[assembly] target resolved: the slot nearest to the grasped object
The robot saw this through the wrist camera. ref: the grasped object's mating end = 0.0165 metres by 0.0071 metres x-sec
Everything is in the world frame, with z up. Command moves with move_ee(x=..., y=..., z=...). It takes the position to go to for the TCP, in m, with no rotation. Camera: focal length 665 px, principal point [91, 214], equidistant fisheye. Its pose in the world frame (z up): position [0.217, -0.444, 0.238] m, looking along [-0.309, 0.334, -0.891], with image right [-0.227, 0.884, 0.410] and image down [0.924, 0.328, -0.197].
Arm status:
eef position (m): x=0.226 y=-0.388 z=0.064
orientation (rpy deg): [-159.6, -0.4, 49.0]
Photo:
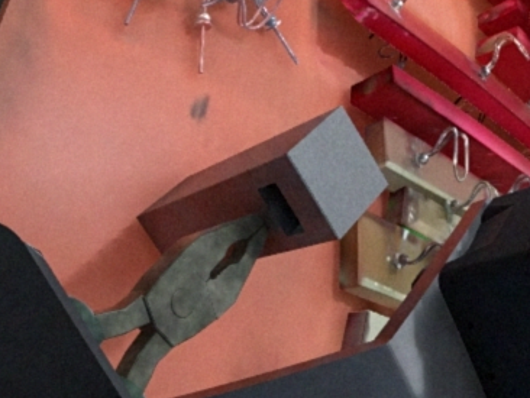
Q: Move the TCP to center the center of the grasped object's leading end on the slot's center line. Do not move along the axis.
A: move_ee(x=0.225, y=-0.390, z=0.076)
